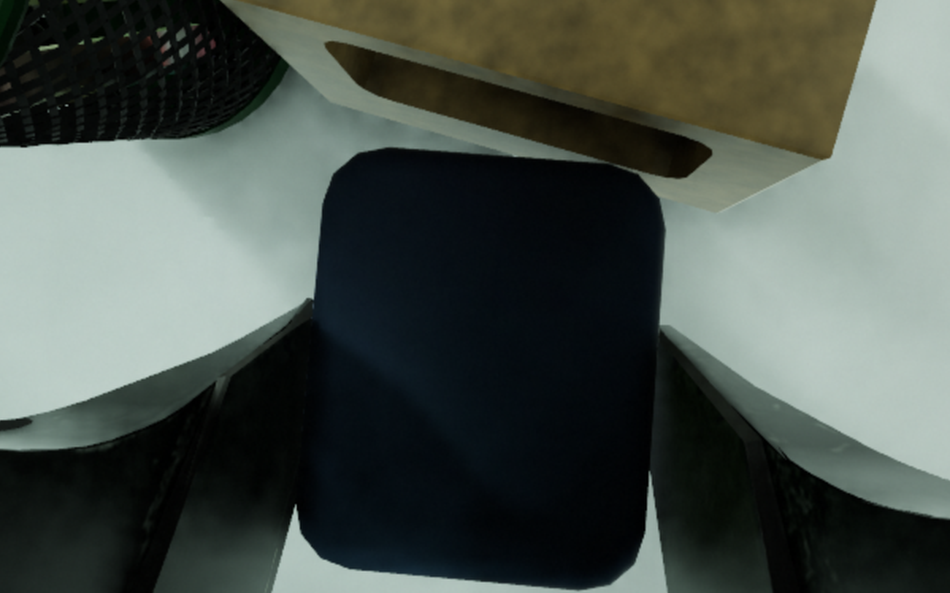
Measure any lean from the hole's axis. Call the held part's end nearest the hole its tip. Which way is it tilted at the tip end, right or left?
left
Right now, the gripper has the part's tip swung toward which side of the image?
Left
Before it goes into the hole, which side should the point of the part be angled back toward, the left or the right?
It should be angled back toward the right.
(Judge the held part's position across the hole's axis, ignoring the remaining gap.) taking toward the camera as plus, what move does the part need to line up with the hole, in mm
+15 mm
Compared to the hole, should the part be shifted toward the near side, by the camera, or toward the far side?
Toward the near side, 15 mm.
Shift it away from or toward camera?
Toward
